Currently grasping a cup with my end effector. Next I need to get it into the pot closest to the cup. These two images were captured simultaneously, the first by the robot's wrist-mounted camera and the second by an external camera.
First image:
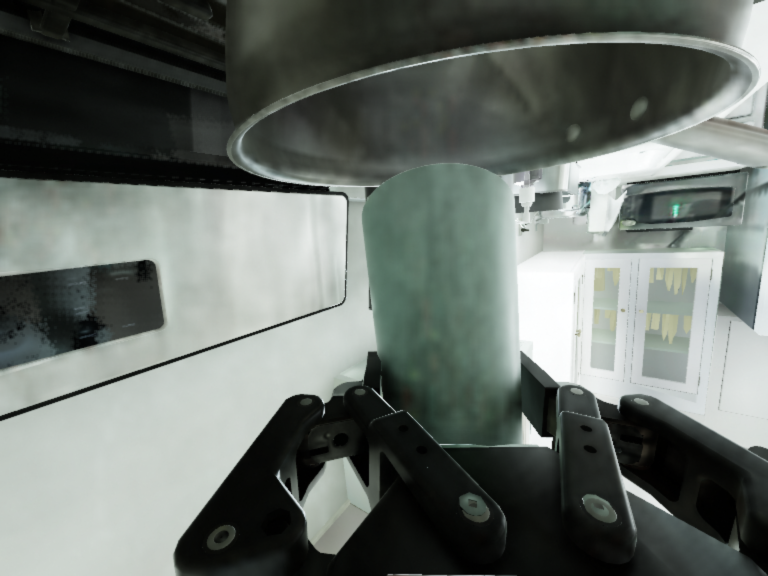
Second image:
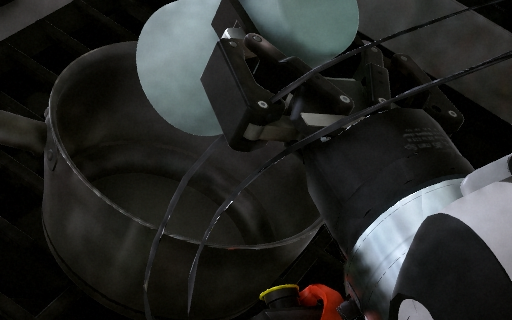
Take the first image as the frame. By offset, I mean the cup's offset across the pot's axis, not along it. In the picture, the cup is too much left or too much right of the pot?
Too much left

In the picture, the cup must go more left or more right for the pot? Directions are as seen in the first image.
More right

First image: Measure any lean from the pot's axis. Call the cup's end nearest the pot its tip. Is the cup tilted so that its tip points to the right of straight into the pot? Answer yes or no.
no

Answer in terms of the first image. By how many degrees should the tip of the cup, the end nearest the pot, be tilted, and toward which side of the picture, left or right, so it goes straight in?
2.1° to the right

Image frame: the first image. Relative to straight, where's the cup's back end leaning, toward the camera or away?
It's leaning toward the camera.

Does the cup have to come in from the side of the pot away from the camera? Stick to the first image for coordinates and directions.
Yes

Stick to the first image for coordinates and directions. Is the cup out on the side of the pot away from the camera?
Yes

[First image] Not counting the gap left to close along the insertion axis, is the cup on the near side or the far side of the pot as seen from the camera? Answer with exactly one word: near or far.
far
